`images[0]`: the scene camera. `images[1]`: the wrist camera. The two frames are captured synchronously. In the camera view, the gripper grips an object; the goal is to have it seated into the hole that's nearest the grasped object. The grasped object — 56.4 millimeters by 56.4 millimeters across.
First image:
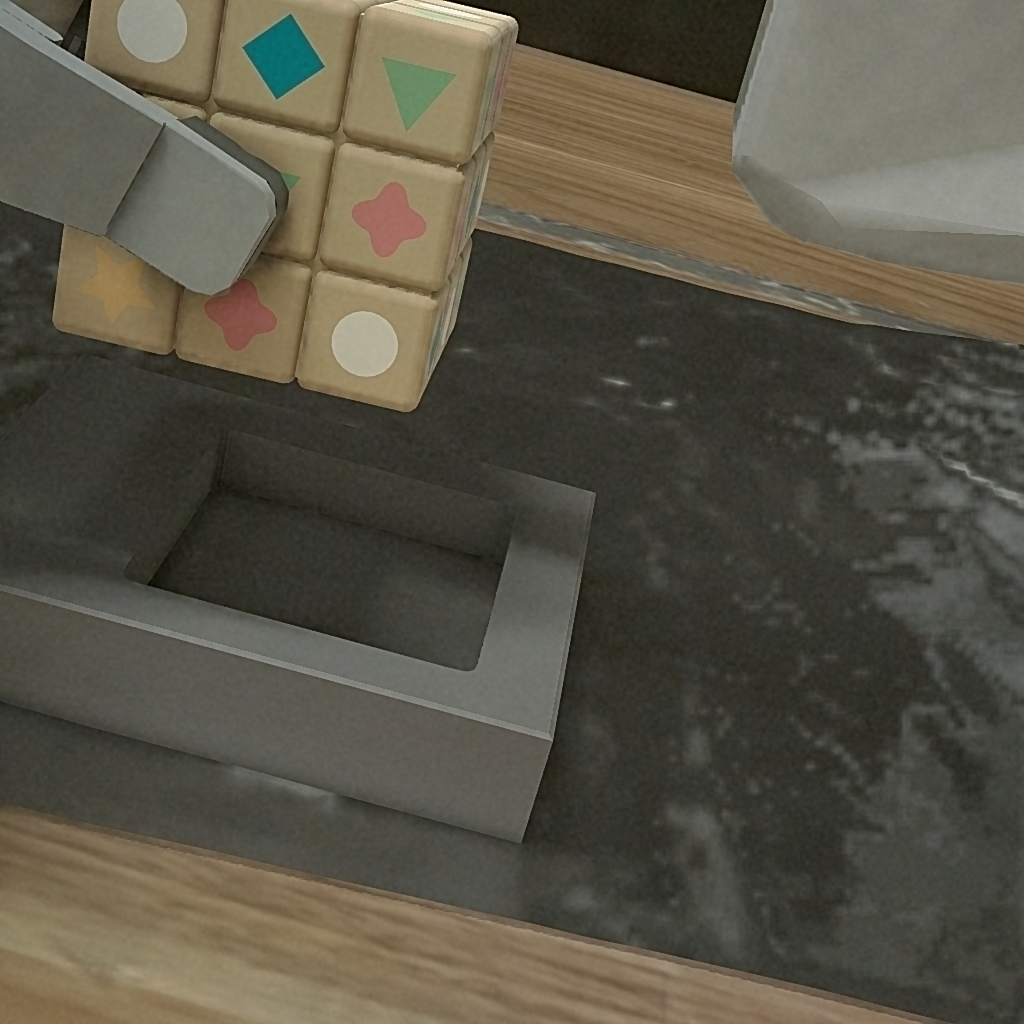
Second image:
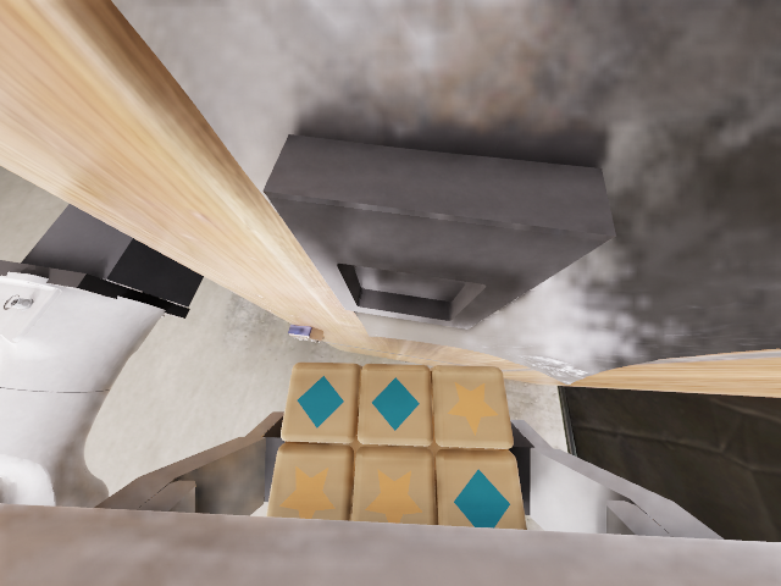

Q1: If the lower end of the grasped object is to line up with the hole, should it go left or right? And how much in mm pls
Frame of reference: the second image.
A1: Left, 0.4 mm

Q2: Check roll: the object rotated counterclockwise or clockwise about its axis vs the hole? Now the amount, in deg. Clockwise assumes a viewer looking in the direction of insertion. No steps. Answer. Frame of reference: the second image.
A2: Counterclockwise, 1 deg

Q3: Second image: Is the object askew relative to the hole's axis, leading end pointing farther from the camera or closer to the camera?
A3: Farther

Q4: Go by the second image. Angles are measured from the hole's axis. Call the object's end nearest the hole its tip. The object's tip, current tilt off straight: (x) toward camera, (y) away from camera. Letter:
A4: y

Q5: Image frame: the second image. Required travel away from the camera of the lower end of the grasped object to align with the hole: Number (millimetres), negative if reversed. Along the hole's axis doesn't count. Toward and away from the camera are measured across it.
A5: +18.0

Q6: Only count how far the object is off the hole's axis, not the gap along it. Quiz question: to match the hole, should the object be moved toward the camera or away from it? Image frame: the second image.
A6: Away from it

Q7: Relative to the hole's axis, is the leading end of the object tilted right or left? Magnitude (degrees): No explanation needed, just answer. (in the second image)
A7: Left, 8 deg

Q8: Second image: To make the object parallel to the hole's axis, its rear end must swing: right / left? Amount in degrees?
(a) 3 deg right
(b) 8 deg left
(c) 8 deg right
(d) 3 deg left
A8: b
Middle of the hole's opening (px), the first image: (337, 539)
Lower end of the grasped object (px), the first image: (271, 332)
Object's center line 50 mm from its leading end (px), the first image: (324, 25)
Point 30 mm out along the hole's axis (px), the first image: (369, 388)
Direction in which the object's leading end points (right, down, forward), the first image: [-0.22, 0.91, 0.34]
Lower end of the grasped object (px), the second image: (396, 369)
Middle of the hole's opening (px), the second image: (405, 298)
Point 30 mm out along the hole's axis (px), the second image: (396, 359)
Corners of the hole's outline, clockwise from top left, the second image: (335, 262), (488, 284), (450, 321), (357, 306)
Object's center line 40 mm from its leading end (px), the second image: (394, 504)
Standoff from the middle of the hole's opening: 34.9 mm
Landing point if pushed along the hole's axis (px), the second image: (408, 285)
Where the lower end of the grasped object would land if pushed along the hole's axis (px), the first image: (239, 511)

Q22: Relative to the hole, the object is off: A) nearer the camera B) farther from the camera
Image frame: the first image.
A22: B

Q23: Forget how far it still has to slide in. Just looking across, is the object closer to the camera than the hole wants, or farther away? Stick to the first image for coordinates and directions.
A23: farther away
